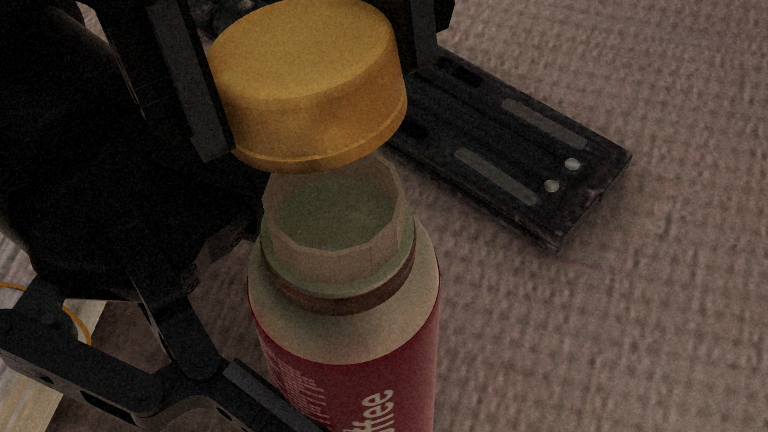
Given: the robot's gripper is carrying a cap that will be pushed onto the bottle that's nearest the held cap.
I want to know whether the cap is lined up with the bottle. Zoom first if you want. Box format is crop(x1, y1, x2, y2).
crop(130, 0, 450, 320)
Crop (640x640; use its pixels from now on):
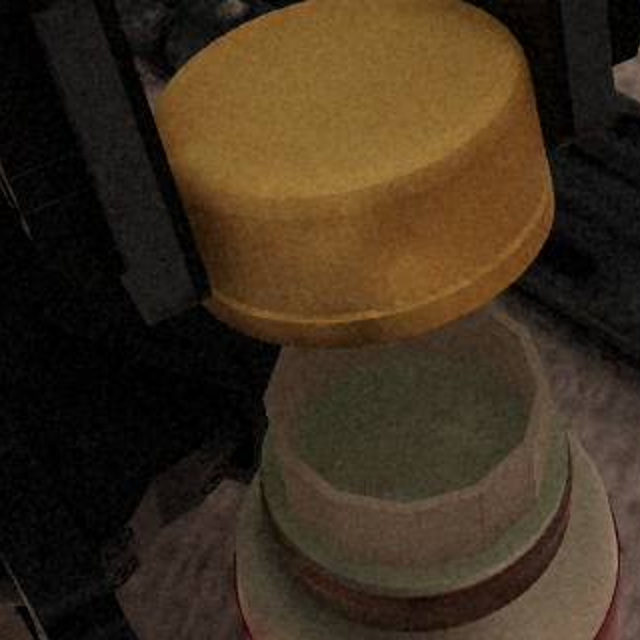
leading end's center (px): x=370, y=227
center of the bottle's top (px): x=407, y=392
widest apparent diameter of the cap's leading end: 372 px
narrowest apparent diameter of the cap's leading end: 216 px
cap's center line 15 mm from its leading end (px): x=340, y=109
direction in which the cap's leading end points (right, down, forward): [0.15, 0.72, 0.68]
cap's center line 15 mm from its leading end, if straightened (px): x=358, y=130
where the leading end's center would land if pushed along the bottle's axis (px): x=389, y=375
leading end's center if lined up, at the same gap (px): x=390, y=245
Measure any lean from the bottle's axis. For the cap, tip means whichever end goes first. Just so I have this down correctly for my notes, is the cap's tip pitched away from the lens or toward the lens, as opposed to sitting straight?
Toward
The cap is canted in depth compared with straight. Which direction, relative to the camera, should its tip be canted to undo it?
Away from the camera
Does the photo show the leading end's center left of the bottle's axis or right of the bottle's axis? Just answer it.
left
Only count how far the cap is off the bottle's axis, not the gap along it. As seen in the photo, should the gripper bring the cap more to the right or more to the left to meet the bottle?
It should bring it more to the right.
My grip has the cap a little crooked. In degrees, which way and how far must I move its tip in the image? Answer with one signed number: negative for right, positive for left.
6°
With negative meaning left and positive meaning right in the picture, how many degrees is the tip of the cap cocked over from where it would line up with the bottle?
6°
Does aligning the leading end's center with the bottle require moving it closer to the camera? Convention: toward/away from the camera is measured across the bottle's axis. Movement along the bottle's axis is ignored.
yes
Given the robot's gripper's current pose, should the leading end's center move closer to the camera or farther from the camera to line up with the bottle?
closer
